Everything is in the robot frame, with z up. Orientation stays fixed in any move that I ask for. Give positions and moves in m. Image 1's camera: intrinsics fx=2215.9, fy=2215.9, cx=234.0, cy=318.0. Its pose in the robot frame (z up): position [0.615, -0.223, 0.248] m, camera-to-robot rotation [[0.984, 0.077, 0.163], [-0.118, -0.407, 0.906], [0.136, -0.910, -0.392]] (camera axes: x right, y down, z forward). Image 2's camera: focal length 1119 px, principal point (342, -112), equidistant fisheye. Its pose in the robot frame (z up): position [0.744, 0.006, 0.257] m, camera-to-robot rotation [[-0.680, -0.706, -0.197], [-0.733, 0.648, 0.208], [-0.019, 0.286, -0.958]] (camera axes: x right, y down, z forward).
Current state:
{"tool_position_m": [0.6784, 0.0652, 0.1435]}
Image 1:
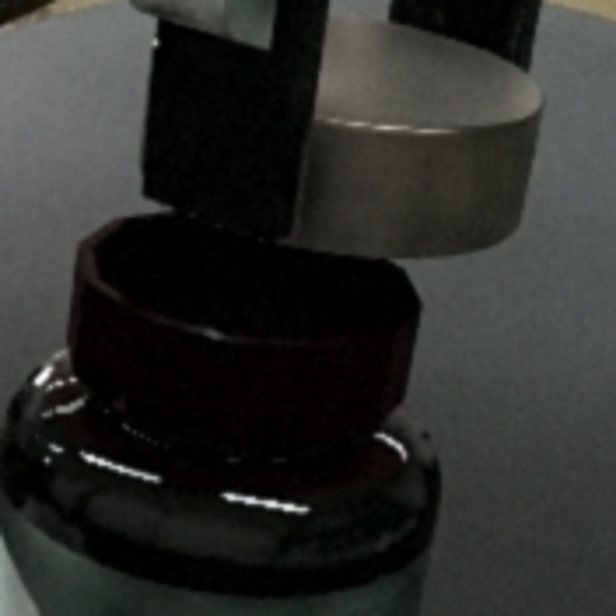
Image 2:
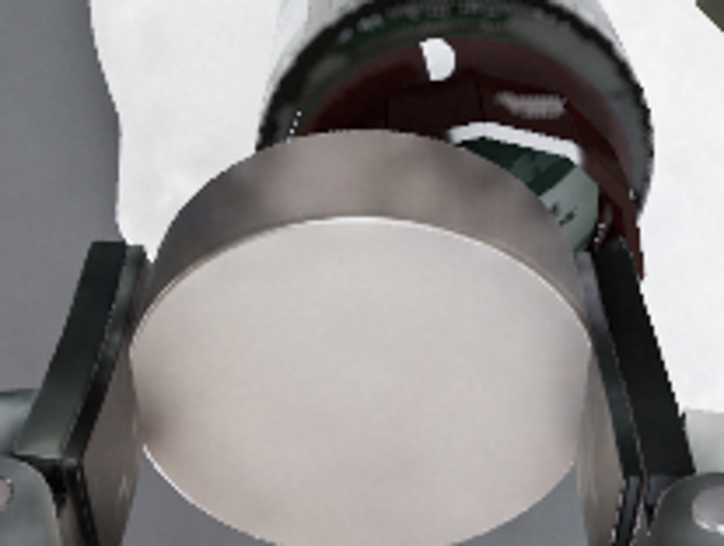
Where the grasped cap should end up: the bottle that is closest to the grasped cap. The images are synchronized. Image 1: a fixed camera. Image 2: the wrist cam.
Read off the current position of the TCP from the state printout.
[0.6784, 0.0652, 0.1435]
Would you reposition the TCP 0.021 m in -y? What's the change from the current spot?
[0.0000, -0.0210, 0.0000]
